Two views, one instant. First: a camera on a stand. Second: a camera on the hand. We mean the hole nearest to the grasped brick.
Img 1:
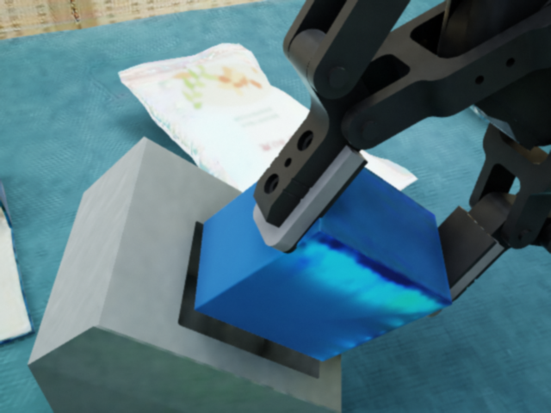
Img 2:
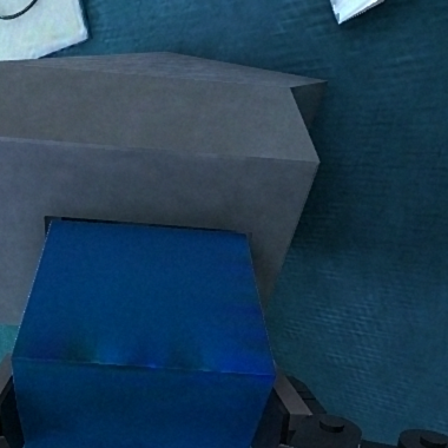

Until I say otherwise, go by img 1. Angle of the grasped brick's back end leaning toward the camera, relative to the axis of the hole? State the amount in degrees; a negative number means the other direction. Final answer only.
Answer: -3
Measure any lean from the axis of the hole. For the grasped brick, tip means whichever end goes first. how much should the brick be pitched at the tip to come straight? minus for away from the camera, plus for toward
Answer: -3°
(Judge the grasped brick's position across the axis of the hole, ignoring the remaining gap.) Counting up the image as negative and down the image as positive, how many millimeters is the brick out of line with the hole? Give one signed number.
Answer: -2.0 mm
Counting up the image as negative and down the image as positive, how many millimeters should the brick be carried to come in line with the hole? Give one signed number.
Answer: +2.0 mm
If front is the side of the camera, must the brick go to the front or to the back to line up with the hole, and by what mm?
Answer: To the front, 1.8 mm.
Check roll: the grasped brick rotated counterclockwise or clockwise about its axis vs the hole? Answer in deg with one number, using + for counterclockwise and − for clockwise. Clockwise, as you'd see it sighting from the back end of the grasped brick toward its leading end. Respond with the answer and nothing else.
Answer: 0
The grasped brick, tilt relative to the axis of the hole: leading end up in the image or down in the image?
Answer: Down
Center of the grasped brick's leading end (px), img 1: (264, 293)
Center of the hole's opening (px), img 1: (259, 301)
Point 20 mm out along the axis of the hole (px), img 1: (293, 285)
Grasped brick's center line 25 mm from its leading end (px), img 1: (308, 268)
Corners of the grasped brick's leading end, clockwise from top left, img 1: (203, 221), (320, 280), (323, 362), (193, 310)
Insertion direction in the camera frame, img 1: [-0.66, 0.40, 0.64]
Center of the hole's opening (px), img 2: (144, 274)
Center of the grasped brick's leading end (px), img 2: (144, 273)
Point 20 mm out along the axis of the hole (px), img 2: (142, 314)
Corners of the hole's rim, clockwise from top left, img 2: (43, 215), (254, 231), (227, 323), (50, 310)
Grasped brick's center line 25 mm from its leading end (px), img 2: (143, 321)
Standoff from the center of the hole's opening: 2.8 mm
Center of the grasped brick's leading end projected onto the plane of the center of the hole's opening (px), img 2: (145, 268)
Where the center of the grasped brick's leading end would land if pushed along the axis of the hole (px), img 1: (259, 295)
